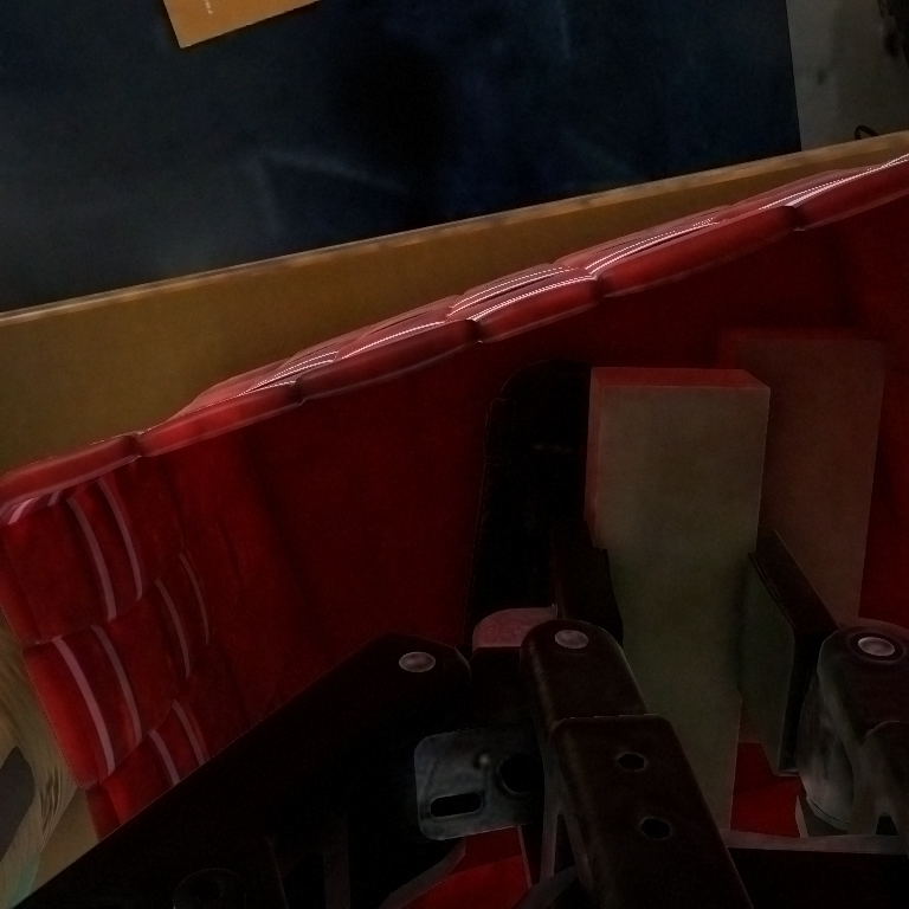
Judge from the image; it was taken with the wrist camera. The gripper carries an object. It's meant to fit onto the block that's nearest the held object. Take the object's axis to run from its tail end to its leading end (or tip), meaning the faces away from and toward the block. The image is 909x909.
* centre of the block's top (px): (794, 551)
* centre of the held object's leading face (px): (652, 593)
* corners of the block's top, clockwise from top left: (736, 335), (892, 337), (846, 746), (705, 744)
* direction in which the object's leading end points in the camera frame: [0.02, -0.25, 0.97]

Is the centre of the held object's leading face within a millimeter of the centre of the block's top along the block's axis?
no
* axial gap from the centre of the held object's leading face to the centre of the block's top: 10.6 mm
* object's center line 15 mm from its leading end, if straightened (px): (670, 630)
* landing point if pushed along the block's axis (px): (641, 570)
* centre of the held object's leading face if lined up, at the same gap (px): (814, 573)

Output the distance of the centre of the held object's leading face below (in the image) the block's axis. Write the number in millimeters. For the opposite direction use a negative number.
3.6

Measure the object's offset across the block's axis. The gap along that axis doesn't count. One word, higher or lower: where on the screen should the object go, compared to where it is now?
higher

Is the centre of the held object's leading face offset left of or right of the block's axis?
left

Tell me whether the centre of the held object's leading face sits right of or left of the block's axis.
left

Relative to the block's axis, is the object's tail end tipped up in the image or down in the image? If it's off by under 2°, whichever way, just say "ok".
ok
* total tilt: 1°
